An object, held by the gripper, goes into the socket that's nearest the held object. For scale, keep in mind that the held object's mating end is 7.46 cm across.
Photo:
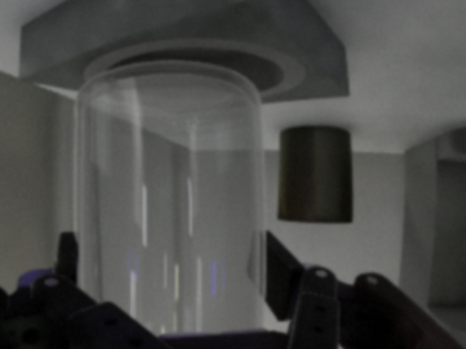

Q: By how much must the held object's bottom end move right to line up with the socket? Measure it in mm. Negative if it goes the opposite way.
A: 12

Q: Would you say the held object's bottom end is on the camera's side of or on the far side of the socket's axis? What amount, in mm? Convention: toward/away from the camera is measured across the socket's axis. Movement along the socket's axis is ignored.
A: Hard to tell from this view: probably between 8 mm to the camera's side and 3 mm to the far side. I'd look again from closer, or from another side.

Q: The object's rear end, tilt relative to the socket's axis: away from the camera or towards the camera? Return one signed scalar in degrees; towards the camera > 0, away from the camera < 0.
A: 4

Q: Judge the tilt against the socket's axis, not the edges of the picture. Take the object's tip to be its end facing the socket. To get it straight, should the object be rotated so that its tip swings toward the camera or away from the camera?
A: Toward the camera

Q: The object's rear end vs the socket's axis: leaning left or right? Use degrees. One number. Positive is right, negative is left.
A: 1

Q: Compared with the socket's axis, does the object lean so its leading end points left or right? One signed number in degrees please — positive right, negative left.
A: -1

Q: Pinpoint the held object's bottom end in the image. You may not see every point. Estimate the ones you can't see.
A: [167, 90]

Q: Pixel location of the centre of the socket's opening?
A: [194, 78]

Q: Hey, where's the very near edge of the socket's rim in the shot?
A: [197, 47]

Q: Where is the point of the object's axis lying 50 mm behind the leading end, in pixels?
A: [170, 212]

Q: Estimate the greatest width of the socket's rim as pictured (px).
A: 180 px

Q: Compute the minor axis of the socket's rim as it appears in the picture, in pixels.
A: 51 px

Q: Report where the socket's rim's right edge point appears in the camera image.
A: [282, 81]

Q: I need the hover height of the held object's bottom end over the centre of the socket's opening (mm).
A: 7 mm

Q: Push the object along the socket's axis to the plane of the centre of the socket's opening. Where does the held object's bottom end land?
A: [166, 74]

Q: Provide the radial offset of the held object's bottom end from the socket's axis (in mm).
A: 13 mm
